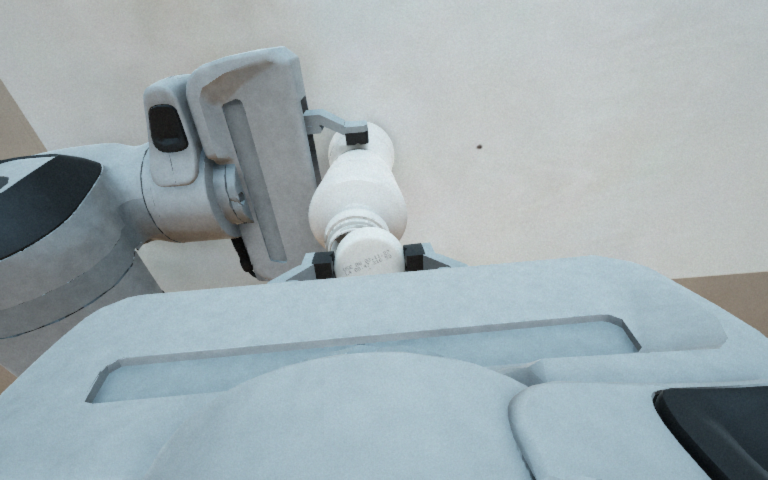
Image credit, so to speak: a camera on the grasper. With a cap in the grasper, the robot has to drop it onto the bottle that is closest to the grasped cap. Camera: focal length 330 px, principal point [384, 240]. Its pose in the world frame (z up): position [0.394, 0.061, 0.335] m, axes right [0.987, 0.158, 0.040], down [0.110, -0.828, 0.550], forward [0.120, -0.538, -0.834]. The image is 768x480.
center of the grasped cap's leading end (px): [369, 258]
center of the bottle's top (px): [356, 253]
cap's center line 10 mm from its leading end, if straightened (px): [370, 270]
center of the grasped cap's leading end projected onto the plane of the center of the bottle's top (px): [369, 252]

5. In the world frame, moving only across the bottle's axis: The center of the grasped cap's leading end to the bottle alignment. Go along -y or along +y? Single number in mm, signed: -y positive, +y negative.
1.7

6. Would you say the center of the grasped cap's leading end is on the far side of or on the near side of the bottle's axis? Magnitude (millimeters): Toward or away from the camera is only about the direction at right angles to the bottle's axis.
0.9 mm to the near side

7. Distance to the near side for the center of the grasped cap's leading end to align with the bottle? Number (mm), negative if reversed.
-0.9

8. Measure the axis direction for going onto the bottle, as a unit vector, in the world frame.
[0.00, 0.00, -1.00]

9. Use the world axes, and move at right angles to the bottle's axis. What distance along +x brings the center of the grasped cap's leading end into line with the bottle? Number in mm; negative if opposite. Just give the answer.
-7.5

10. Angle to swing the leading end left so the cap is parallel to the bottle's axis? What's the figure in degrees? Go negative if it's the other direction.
0

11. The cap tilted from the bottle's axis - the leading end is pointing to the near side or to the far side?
far side

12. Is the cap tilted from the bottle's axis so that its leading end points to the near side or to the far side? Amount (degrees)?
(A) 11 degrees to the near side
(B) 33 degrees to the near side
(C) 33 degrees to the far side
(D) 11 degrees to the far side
D
